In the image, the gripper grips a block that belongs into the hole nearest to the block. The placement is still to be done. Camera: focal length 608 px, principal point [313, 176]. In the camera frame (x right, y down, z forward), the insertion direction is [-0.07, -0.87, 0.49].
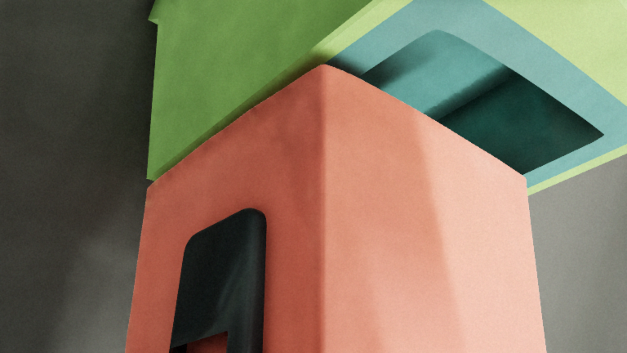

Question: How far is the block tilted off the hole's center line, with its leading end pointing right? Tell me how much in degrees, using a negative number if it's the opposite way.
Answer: +4
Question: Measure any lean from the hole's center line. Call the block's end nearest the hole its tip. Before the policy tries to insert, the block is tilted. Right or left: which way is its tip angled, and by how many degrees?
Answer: Right, 4 degrees
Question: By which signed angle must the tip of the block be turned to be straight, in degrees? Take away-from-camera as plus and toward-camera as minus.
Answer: -2°
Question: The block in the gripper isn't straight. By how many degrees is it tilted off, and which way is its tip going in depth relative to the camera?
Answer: 2°, tip away from the camera
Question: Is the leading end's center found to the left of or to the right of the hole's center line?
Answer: left
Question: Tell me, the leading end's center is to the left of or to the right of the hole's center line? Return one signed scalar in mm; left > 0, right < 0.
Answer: +20.1
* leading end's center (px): [330, 181]
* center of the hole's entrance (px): [413, 154]
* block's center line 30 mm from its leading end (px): [331, 306]
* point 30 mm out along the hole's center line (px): [434, 274]
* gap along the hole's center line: 5.6 mm
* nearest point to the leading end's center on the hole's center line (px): [417, 174]
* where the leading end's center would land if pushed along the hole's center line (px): [328, 161]
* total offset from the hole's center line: 20.2 mm
